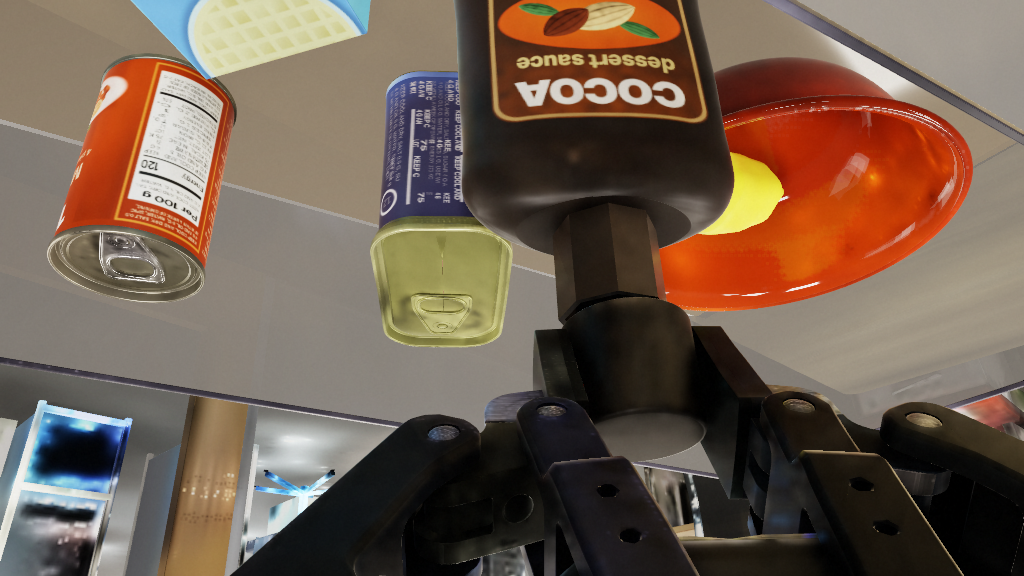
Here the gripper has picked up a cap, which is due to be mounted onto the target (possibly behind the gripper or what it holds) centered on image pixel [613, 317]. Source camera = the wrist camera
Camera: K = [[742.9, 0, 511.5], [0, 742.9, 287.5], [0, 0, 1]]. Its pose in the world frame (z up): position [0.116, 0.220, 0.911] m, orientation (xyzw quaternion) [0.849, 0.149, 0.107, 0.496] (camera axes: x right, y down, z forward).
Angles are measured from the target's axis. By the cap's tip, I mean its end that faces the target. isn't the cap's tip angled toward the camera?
no

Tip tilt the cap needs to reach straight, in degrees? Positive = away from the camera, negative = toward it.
-4°

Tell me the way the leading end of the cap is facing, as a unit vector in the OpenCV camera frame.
[-0.03, -0.84, 0.55]

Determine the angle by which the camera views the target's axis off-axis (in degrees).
64°

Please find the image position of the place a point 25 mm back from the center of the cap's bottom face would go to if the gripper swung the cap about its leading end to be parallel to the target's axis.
(636, 436)

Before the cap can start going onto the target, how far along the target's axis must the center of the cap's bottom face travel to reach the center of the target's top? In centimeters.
0.26 cm

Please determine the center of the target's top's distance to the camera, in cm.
17.3 cm

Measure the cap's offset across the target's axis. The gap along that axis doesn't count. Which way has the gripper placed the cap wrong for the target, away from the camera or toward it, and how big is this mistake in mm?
Away from the camera, 2.4 mm.

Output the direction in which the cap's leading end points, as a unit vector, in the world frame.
[0.03, -0.07, -1.00]

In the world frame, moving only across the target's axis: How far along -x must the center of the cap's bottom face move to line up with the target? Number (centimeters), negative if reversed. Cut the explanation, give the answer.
0.30

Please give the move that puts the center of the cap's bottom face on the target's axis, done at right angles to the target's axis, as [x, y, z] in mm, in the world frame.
[-3.0, 1.0, 0.0]

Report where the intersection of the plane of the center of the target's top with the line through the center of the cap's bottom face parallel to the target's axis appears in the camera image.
(622, 321)

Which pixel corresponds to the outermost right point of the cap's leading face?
(691, 323)

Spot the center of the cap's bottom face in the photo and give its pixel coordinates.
(624, 331)

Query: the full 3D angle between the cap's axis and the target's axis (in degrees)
4°
